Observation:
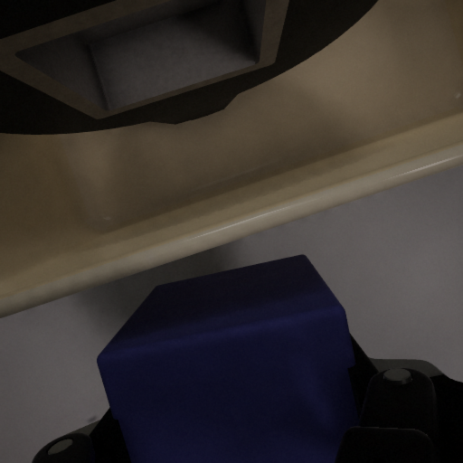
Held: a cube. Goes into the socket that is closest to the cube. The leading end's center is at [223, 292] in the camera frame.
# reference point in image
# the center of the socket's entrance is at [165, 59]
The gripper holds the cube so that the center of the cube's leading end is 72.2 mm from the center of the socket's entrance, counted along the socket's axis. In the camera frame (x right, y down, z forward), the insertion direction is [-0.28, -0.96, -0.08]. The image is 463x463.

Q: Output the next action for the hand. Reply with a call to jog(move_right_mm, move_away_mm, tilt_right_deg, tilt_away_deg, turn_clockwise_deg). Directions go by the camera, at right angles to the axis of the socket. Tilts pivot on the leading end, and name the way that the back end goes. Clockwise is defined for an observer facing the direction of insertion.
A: jog(3.6, 3.3, 3, -3, 1)

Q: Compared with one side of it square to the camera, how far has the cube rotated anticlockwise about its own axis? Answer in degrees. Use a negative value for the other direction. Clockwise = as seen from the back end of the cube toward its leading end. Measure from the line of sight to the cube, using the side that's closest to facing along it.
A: 8

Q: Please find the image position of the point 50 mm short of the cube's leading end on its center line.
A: [259, 438]

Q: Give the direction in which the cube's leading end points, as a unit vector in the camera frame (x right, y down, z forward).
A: [-0.22, -0.97, -0.13]

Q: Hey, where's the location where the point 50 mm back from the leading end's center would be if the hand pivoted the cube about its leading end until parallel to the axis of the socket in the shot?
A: [268, 441]

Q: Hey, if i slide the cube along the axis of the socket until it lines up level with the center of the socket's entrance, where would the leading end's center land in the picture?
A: [152, 58]

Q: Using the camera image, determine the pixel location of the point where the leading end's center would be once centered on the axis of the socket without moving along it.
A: [234, 286]
